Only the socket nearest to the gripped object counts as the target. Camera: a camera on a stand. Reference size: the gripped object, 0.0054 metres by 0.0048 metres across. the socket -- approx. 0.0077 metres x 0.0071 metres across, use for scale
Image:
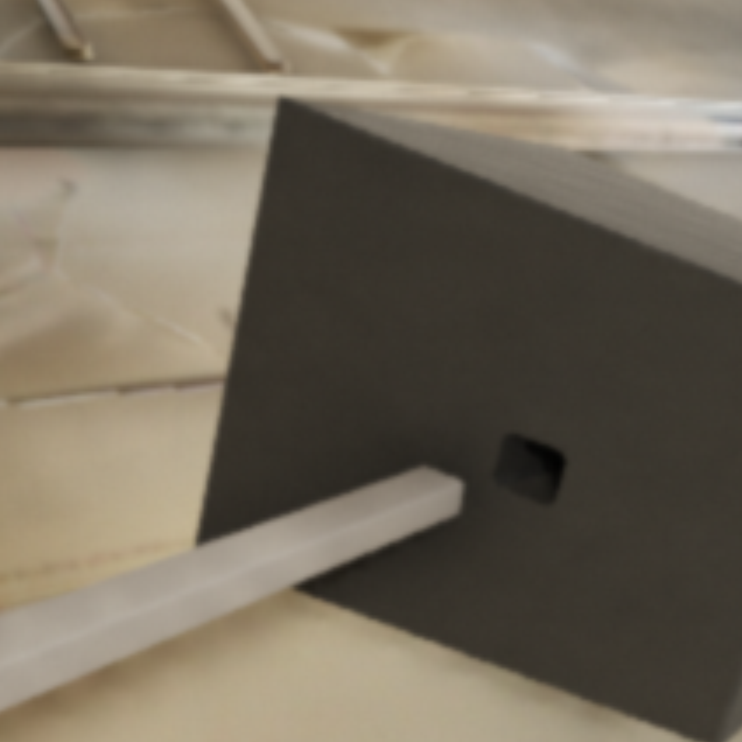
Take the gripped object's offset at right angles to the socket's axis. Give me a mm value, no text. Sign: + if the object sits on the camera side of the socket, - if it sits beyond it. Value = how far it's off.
-9.3

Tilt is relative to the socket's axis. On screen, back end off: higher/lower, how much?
Lower, 4.4°

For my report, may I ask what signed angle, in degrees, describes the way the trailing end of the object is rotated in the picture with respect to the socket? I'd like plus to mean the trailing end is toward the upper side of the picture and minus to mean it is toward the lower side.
-4.4°

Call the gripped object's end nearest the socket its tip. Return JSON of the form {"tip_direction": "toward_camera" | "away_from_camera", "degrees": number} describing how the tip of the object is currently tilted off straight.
{"tip_direction": "toward_camera", "degrees": 2.6}

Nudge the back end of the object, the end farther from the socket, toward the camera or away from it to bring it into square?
Toward the camera
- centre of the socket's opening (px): (529, 469)
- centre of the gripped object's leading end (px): (438, 491)
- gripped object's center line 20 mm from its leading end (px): (290, 549)
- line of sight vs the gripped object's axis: 41.5 degrees

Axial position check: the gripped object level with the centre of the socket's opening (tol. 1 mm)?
no
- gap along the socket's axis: 3.1 mm
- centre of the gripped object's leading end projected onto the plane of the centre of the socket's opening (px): (457, 485)
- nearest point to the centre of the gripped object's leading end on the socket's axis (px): (512, 474)
